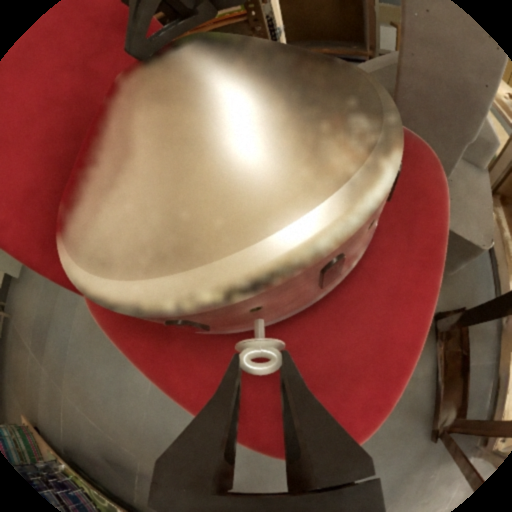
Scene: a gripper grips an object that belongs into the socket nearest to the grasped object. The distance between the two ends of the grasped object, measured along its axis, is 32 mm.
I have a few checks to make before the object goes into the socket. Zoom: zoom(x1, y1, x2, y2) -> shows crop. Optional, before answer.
zoom(220, 280, 320, 380)
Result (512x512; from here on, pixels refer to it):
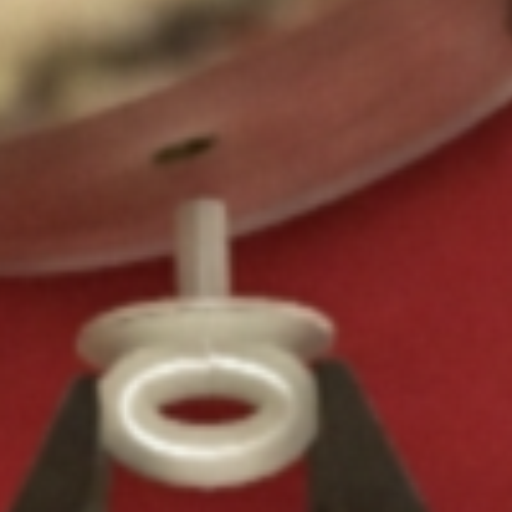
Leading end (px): (200, 208)
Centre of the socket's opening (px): (184, 152)
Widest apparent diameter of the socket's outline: 59 px
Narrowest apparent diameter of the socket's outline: 13 px
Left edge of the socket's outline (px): (155, 161)
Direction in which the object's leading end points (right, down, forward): [-0.03, -0.76, 0.65]
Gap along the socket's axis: 0.51 cm
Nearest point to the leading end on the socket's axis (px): (198, 196)
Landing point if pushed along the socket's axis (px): (186, 167)
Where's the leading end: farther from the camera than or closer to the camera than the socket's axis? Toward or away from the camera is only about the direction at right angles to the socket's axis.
Farther
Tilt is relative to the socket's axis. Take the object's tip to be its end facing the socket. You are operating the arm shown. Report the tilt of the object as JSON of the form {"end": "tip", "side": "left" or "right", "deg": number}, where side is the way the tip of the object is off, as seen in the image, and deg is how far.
{"end": "tip", "side": "right", "deg": 14.2}
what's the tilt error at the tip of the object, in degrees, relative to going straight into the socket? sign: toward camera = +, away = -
-14.7°
